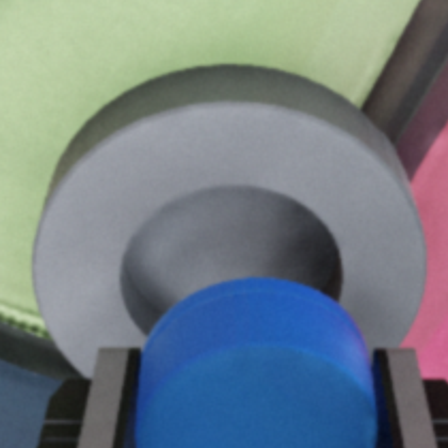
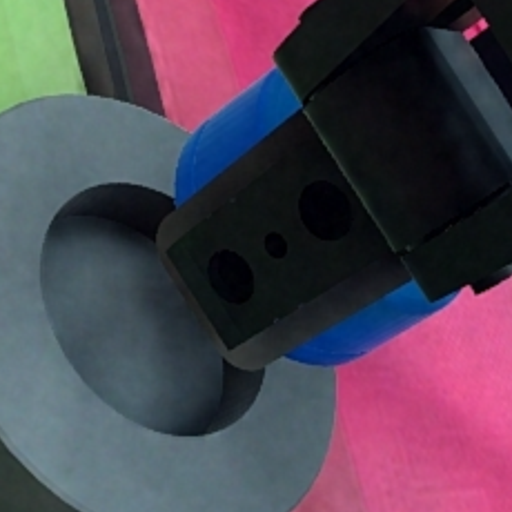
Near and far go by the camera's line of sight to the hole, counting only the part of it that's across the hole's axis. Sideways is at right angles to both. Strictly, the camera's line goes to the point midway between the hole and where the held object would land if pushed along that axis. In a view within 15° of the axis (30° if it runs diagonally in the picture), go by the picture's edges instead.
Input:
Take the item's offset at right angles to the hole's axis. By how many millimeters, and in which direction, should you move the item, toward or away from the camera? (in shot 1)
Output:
2.1 mm toward the camera
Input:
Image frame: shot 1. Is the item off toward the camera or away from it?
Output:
away
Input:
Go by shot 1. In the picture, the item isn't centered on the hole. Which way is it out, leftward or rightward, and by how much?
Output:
Rightward, 3.9 mm
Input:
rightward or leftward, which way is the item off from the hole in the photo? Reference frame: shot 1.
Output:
rightward
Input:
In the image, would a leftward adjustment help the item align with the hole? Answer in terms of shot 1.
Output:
Yes
